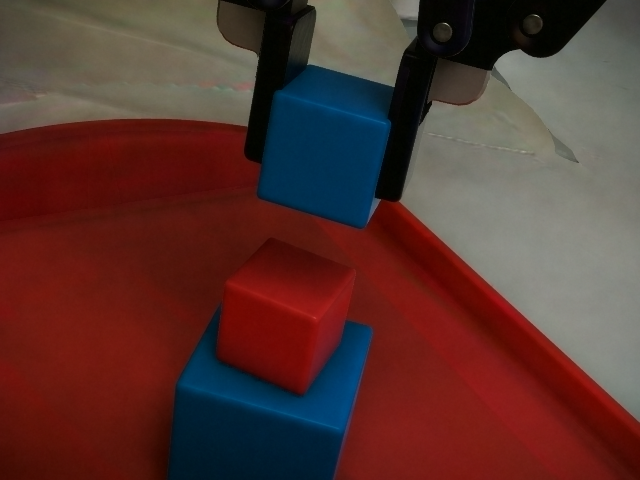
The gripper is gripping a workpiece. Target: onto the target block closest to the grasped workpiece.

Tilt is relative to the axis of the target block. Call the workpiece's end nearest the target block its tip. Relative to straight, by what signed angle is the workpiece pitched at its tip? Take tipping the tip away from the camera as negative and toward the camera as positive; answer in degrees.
+5°
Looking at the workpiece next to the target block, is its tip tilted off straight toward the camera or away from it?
Its tip is tilted off toward the camera.
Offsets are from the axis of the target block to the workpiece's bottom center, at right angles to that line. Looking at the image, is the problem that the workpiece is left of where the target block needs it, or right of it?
It's right of it.
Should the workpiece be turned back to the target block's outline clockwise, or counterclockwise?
clockwise
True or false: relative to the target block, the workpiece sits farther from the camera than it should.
False
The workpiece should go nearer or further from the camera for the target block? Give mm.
Further, 2.4 mm.
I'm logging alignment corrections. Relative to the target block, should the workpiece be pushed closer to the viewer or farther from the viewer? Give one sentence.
It should be pushed farther from the viewer.
